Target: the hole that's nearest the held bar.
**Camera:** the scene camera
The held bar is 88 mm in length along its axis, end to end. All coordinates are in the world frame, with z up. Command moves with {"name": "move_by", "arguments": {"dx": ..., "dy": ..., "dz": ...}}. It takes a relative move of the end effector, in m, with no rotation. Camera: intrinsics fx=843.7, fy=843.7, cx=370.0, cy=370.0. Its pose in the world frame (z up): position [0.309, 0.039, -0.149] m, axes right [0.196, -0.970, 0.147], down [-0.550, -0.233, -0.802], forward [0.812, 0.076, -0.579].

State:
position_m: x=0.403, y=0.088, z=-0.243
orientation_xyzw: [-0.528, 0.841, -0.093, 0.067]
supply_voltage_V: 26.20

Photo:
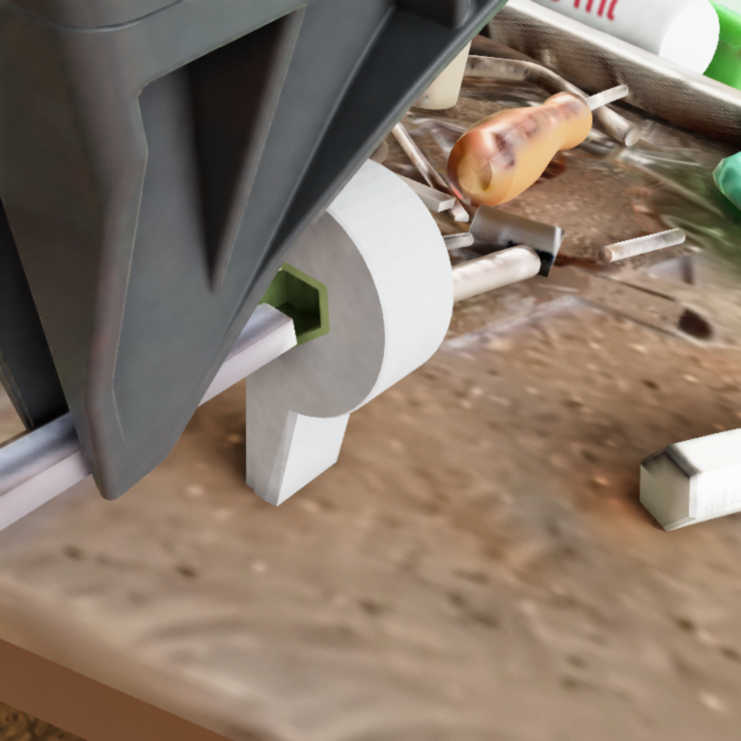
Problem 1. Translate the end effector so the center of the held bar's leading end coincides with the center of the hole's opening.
{"name": "move_by", "arguments": {"dx": 0.002, "dy": -0.001, "dz": 0.003}}
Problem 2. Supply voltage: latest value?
26.20 V
